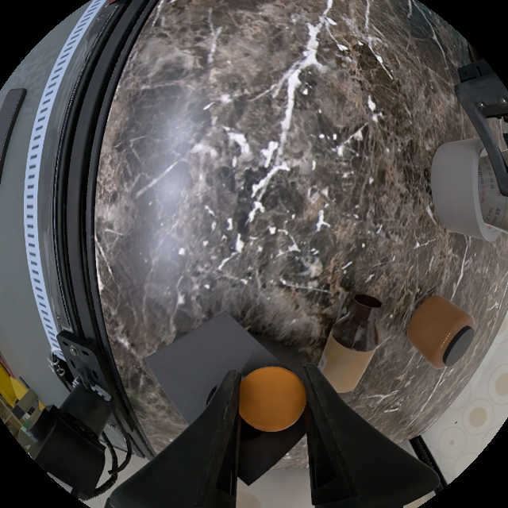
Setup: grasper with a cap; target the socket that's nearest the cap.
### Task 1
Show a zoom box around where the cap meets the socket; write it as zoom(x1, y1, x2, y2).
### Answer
zoom(150, 318, 340, 508)
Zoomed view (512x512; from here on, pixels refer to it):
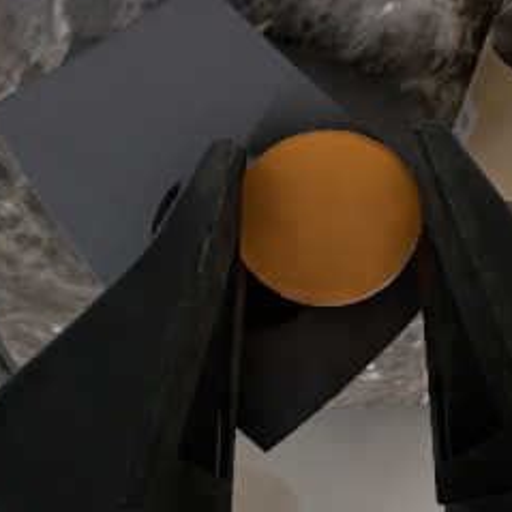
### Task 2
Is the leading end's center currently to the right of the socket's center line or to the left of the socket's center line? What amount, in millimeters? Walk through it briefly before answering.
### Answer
Leading end at [329, 226], socket at [247, 240]
Gap along the axis ≈ 3.6 mm
Pushed straight in, it lands at [326, 230]
Its miss has a component of 78.7 px to the right
Scale that way ≈ 5.17 px/mm
Offset = 78.7 / 5.17 = 15.2 mm
Answer: 15.2 mm right
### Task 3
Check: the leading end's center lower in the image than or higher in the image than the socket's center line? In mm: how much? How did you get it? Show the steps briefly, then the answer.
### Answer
Leading end at [329, 226], socket at [247, 240]
Gap along the axis ≈ 3.6 mm
Pushed straight in, it lands at [326, 230]
Its miss has a component of 11.5 px toward the top of the picture
Scale that way ≈ 4.67 px/mm
Offset = 11.5 / 4.67 = 2.5 mm
Answer: 2.5 mm higher
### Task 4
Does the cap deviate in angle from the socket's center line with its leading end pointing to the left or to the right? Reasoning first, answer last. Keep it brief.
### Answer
Leading end at [329, 226]
10 mm back along its center line: [326, 216]
If it were straight, that would be at [338, 215]
The difference has a component of 11.5 px to the left
At about 5.64 px/mm, that's 11.5 / 5.64 = 2.0 mm
Its rear end leans asin(2.0 / 10) = 12° that way, so its leading end points to the right
Answer: right
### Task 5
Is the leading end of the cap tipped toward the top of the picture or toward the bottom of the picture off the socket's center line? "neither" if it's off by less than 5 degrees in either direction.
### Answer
neither
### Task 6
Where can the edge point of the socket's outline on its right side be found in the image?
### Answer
[343, 240]
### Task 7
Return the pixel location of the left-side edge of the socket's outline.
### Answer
[150, 233]
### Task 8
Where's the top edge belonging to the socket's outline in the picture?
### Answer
[249, 156]
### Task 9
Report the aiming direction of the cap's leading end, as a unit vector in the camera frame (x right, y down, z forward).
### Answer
[0.11, 0.79, 0.61]
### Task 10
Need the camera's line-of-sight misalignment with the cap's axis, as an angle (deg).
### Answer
12
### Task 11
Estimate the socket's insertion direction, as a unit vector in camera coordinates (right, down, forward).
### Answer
[-0.09, 0.79, 0.61]
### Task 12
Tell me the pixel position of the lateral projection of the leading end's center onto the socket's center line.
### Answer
[248, 237]
